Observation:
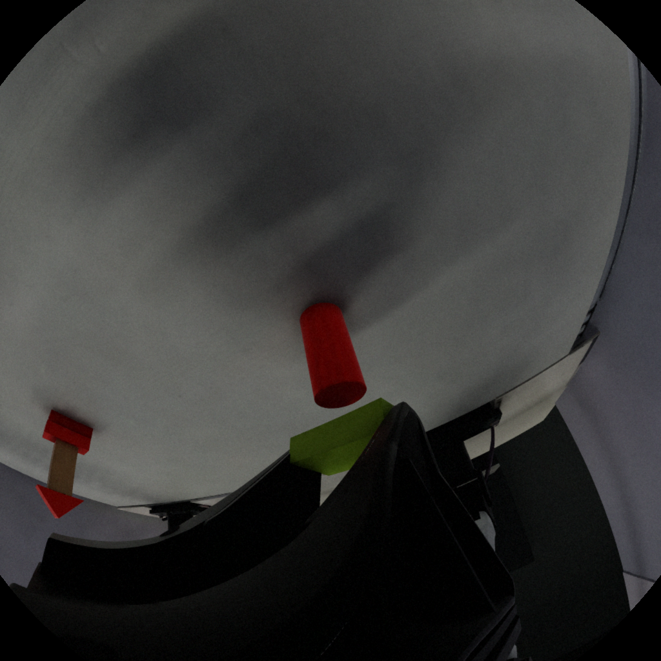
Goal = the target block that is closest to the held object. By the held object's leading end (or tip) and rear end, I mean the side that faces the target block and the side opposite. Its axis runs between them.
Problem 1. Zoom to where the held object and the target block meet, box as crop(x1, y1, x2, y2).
crop(260, 330, 430, 500)
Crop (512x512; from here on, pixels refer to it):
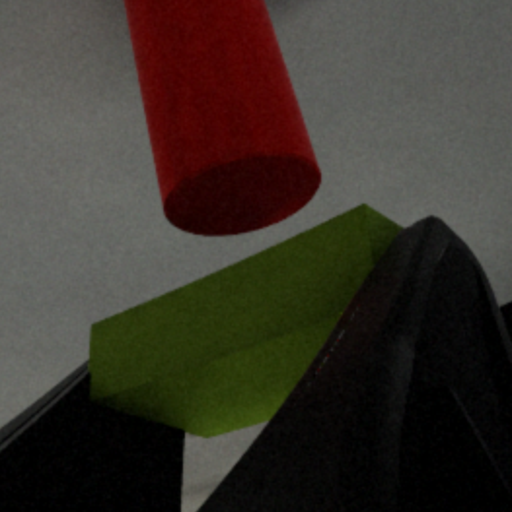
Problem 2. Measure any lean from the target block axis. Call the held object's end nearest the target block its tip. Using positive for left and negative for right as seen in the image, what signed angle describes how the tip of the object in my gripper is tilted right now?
-10°
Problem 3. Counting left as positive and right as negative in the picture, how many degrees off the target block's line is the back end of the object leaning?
10°
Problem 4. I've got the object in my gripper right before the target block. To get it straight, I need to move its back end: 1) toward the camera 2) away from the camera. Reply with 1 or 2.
2
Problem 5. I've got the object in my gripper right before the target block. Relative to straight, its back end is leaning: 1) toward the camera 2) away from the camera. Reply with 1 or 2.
1
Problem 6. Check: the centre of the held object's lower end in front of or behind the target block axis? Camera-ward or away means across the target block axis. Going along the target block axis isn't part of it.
Behind
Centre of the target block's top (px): [243, 198]
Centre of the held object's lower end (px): [271, 300]
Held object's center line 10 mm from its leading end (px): [275, 363]
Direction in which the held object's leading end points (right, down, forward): [-0.02, -0.70, 0.72]
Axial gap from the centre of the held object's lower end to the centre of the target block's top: 16.4 mm
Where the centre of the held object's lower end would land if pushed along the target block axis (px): [246, 204]
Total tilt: 11°
